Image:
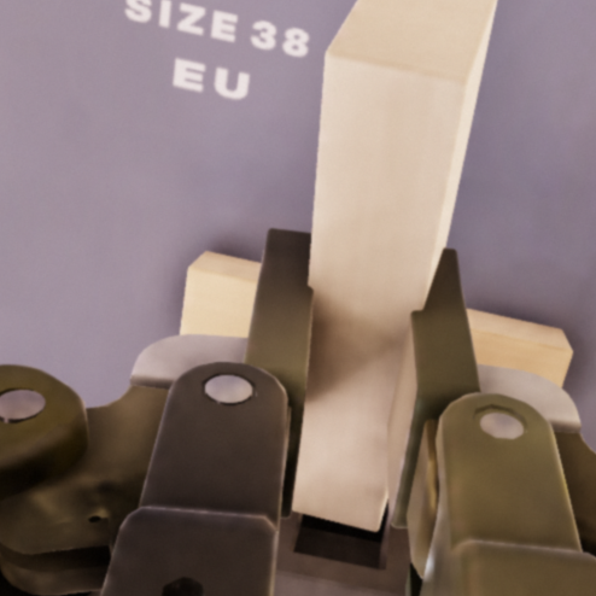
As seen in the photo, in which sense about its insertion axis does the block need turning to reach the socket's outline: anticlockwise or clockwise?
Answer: anticlockwise

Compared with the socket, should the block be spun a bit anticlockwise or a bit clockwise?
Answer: anticlockwise

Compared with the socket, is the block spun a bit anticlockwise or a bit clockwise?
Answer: clockwise

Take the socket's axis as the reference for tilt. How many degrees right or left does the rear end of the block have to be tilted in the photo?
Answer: 2° right.

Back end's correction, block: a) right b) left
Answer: a

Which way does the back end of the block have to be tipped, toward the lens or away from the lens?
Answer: Away from the lens

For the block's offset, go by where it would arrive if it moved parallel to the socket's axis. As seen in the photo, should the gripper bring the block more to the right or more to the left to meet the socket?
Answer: It should bring it more to the right.

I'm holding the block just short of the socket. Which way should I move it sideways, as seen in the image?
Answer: Right.

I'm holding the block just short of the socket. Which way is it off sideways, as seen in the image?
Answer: Left.

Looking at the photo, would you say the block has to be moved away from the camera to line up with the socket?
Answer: No

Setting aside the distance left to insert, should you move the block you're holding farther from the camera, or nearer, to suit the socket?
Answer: Nearer

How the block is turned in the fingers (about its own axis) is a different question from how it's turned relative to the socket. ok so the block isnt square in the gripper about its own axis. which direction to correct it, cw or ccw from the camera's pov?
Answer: ccw
